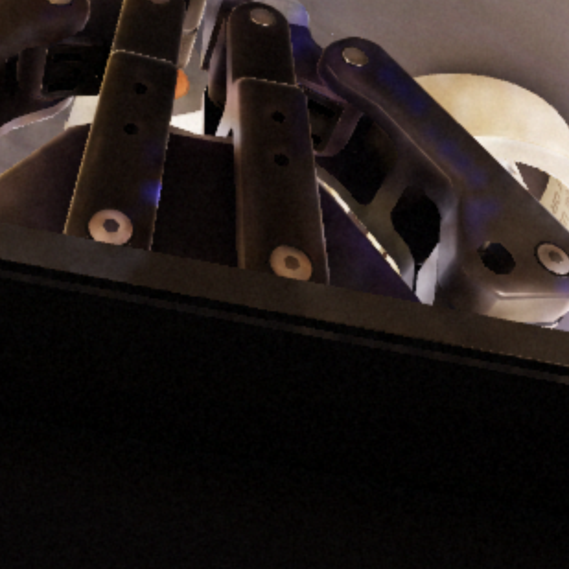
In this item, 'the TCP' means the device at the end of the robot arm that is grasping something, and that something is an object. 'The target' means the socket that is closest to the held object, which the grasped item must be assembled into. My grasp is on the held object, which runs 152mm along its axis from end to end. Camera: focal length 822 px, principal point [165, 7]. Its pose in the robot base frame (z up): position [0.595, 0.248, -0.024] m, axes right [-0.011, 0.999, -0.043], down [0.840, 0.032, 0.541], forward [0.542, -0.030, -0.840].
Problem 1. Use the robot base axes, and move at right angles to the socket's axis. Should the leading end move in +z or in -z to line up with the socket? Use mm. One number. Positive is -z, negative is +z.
-5
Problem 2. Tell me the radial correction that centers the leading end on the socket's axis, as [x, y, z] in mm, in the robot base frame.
[0.7, -0.9, 4.7]
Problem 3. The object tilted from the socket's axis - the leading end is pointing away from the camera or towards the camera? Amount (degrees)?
Towards, 2.8°
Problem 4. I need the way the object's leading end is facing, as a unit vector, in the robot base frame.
[0.97, -0.19, -0.13]
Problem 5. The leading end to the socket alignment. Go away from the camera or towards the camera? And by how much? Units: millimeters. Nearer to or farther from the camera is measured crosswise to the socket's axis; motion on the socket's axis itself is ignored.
Towards, 5 mm
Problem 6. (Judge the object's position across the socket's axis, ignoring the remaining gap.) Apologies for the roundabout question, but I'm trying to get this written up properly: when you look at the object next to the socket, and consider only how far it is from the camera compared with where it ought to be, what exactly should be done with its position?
Move it closer to the camera
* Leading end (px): [170, 60]
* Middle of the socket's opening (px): [163, 78]
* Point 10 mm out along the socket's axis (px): [174, 55]
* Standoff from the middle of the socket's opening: 3 mm
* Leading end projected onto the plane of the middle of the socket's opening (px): [168, 66]
